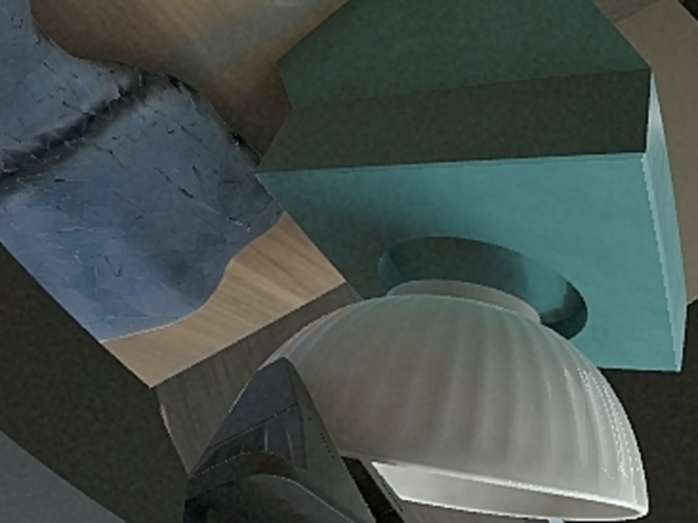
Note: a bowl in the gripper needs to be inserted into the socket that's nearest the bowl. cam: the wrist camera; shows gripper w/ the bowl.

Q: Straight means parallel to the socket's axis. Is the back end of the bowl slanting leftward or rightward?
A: It slants rightward.
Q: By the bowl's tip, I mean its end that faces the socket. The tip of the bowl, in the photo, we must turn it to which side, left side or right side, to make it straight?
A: right
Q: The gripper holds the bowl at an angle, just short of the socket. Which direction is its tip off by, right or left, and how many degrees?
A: Left, 6 degrees
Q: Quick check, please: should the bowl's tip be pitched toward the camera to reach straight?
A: No
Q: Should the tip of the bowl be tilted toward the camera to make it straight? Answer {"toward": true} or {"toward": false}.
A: {"toward": false}
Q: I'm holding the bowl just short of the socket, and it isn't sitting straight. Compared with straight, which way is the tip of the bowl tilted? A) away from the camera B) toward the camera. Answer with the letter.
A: B
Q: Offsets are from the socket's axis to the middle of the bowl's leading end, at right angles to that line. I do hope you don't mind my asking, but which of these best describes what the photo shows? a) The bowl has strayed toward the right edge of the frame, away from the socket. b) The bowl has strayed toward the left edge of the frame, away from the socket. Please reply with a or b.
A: b
